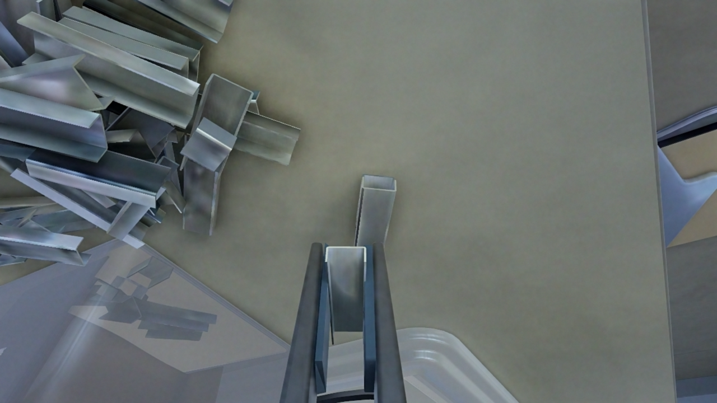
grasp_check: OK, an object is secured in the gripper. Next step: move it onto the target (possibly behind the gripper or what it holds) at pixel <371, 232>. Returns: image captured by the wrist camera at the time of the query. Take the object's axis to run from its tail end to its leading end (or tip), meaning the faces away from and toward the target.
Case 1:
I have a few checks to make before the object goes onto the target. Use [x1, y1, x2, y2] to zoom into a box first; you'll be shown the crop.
[220, 130, 460, 370]
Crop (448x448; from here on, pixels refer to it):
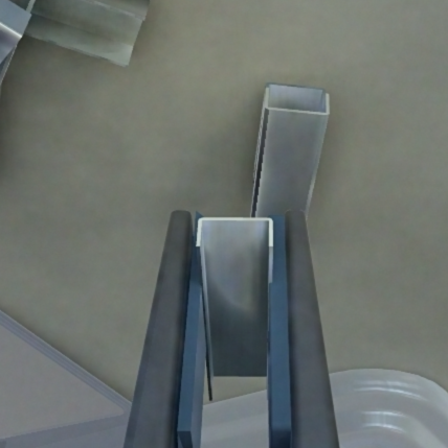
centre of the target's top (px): (283, 192)
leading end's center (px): (238, 304)
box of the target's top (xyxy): [245, 108, 330, 259]
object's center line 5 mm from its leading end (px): (237, 327)
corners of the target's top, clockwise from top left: (263, 108), (330, 114), (299, 259), (245, 254)
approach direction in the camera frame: [0.06, -0.71, 0.70]
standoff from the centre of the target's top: 27.7 mm
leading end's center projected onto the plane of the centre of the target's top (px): (247, 194)

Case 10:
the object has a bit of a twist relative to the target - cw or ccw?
ccw

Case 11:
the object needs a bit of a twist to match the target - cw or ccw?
cw

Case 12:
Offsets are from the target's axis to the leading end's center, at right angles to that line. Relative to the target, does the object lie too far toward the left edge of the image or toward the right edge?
It lies too far toward the left edge.

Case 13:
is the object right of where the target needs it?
no

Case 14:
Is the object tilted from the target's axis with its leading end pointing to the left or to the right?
left

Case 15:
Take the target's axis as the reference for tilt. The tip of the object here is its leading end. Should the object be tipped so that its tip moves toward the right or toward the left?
Its tip should move toward the right.

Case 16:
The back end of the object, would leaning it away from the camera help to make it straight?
Yes

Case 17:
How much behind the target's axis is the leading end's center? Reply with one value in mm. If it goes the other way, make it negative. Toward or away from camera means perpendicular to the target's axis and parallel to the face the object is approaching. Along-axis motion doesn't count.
+1.6
